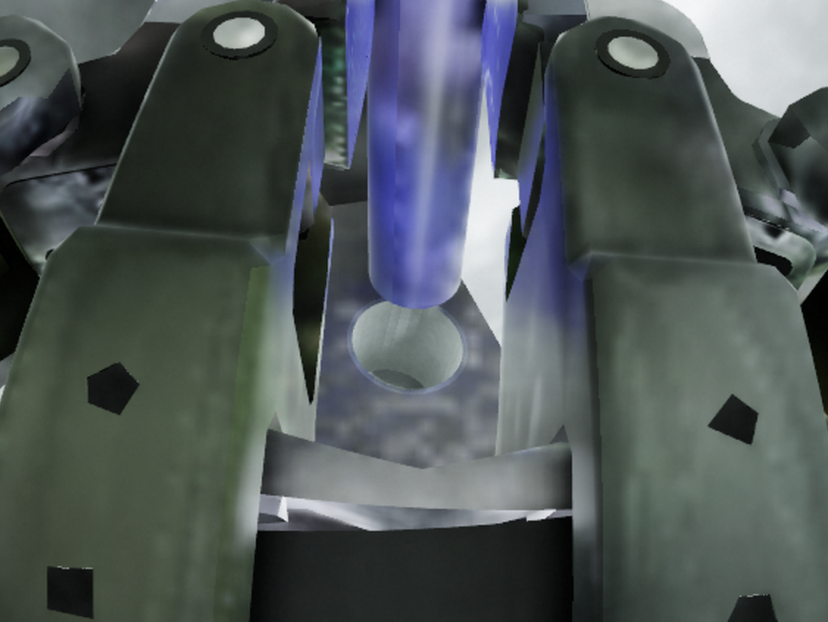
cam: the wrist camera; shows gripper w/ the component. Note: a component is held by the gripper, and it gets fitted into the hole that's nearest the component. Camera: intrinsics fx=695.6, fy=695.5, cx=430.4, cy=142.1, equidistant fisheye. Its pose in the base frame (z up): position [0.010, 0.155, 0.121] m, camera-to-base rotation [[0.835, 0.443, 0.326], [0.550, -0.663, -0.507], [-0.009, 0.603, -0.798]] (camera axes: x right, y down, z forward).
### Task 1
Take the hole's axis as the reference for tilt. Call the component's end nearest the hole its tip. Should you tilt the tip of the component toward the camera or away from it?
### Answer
toward
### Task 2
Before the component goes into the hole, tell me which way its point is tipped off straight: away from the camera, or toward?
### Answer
Away
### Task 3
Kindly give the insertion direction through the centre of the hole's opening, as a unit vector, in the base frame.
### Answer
[0.38, -0.93, 0.00]
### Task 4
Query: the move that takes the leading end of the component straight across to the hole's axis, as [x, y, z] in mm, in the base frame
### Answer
[0.2, 0.1, 11.1]
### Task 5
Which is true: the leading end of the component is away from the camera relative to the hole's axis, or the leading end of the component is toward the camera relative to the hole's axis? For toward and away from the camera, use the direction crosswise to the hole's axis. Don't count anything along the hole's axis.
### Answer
Away
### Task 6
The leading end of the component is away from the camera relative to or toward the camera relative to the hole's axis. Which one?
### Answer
Away
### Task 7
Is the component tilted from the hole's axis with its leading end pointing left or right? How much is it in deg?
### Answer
Right, 9 degrees
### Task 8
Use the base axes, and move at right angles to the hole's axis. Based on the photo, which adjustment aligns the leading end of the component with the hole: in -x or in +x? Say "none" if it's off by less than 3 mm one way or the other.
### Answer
none
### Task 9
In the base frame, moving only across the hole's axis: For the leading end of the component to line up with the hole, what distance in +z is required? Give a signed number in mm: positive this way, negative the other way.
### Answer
11.1
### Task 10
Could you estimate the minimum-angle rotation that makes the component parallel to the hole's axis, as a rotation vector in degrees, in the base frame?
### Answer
[-1, -1, -9]
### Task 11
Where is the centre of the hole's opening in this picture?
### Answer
[408, 342]
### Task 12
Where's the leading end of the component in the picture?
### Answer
[415, 273]
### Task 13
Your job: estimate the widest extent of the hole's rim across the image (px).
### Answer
112 px
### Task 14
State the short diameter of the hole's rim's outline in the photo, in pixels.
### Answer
88 px
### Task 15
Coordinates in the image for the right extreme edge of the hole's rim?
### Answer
[462, 357]
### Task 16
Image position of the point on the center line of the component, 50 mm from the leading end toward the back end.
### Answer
[420, 45]
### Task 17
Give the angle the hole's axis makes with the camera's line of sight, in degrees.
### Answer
37 degrees
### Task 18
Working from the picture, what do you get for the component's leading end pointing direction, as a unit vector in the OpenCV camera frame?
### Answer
[-0.03, 0.78, 0.62]
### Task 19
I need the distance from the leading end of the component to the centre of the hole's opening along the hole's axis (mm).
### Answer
7.3 mm
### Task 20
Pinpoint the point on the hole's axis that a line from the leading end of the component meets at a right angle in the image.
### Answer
[414, 319]
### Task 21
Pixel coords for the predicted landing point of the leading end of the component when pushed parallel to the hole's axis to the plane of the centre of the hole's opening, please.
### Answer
[408, 297]
